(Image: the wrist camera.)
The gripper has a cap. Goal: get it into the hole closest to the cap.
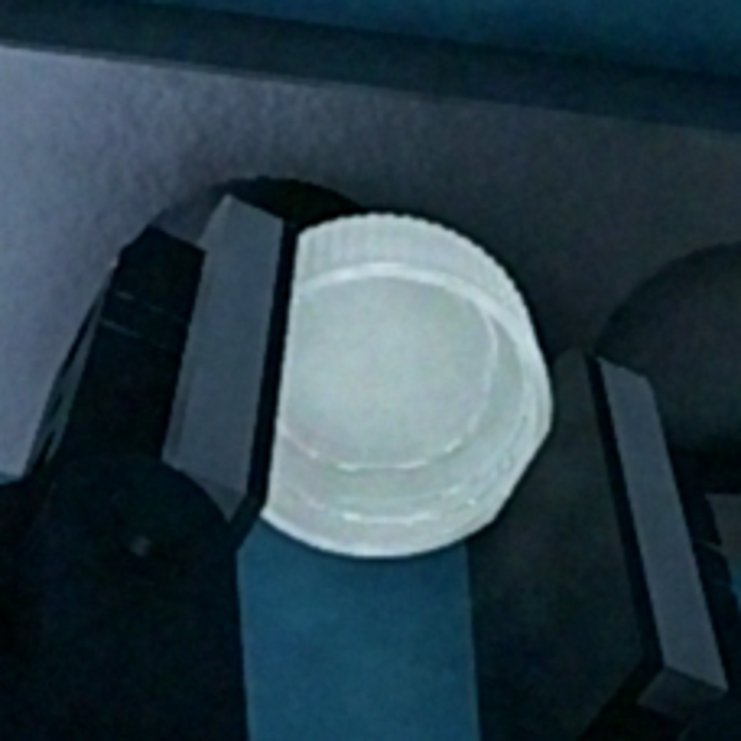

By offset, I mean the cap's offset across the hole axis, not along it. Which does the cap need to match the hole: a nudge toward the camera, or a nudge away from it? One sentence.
It needs a nudge away from the camera.

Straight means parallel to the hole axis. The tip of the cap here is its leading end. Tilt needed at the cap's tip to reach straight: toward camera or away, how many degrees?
Toward, 4°

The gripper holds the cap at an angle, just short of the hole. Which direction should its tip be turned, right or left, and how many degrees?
Right, 2 degrees

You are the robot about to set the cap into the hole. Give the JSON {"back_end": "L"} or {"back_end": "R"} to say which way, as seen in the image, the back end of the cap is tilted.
{"back_end": "R"}
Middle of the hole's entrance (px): (269,311)
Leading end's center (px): (376,349)
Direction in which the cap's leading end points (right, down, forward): [0.01, -0.33, 0.94]
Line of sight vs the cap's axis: 31°
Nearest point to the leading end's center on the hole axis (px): (264,349)
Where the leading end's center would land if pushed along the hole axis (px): (376,311)
